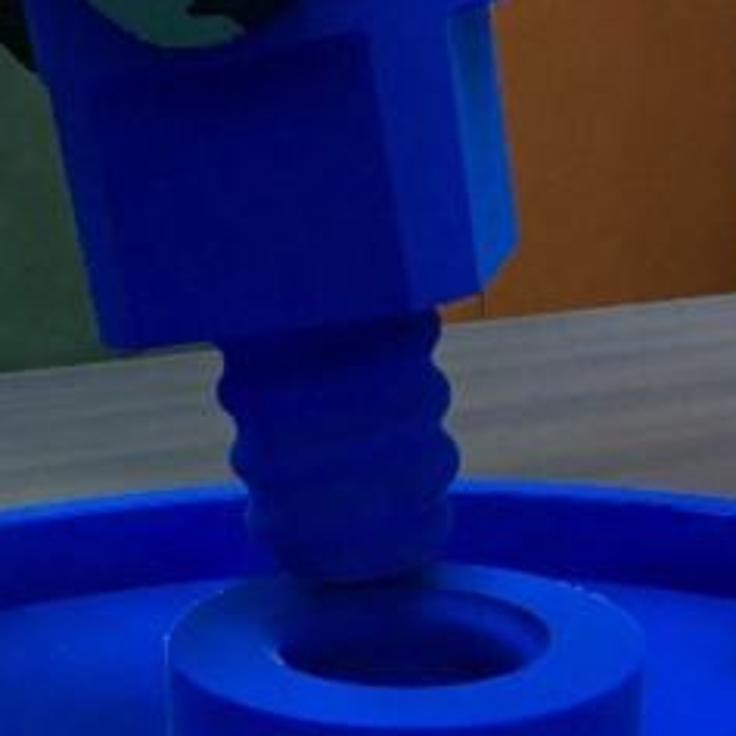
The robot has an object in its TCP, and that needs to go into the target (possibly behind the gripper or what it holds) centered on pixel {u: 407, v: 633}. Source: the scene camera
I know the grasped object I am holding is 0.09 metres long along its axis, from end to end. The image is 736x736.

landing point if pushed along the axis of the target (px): [364, 575]
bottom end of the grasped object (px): [364, 555]
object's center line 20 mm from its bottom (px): [331, 356]
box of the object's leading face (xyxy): [276, 527, 453, 586]
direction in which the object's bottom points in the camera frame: [0.18, 0.92, 0.33]
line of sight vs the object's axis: 74°

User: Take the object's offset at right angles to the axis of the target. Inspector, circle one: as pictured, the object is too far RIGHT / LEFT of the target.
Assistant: Left

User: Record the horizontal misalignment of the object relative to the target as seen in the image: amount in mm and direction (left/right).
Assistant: 4 mm left
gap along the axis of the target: 0.2 cm

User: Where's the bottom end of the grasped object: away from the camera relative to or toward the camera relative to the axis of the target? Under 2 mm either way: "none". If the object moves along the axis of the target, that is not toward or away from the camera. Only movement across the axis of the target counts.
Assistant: away

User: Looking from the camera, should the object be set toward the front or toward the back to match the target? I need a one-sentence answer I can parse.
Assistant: It should be set toward the front.
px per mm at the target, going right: 11.0
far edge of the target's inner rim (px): [406, 587]

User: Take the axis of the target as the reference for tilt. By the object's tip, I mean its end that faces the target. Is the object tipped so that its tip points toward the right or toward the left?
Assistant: Its tip points toward the right.

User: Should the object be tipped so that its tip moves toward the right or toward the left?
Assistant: Its tip should move toward the left.
